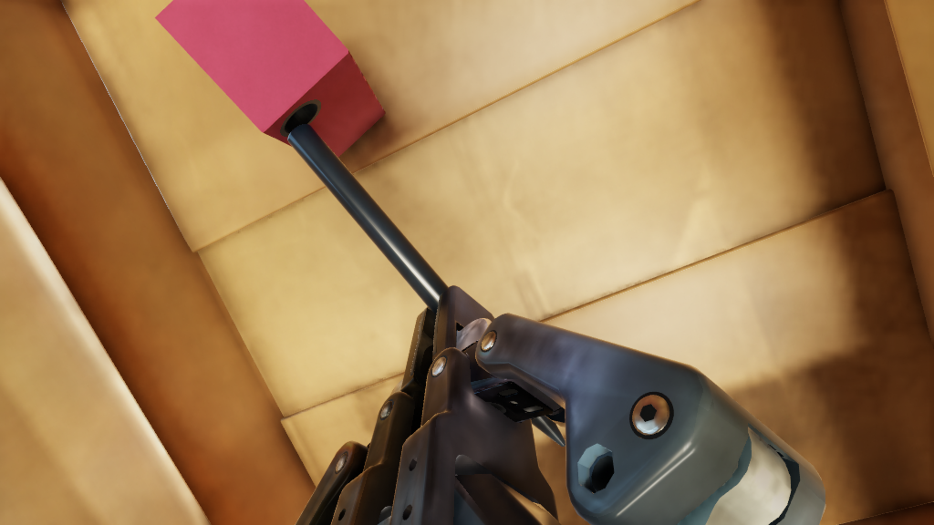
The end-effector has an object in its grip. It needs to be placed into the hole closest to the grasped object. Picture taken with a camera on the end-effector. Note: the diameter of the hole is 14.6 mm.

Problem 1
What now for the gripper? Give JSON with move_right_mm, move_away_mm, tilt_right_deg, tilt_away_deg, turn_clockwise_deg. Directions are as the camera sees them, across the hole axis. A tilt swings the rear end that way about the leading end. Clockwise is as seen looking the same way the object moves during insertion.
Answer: {"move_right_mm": 4.2, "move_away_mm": -1.8, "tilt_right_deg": 2, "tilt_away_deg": 9, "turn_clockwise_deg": 0}

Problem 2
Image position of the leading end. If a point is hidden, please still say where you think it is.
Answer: (299, 133)

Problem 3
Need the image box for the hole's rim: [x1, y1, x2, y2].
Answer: [284, 103, 317, 132]

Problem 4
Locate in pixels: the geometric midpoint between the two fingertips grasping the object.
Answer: (456, 315)

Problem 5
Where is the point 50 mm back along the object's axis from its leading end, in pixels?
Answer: (388, 237)

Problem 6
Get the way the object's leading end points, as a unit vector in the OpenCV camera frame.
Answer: [-0.65, -0.76, 0.06]

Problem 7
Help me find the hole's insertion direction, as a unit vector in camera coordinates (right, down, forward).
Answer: [-0.67, -0.74, -0.09]

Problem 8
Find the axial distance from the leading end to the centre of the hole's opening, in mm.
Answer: 3 mm

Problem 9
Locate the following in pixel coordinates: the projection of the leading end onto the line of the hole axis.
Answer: (306, 124)

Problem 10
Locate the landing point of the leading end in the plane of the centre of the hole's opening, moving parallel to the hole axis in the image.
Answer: (293, 127)
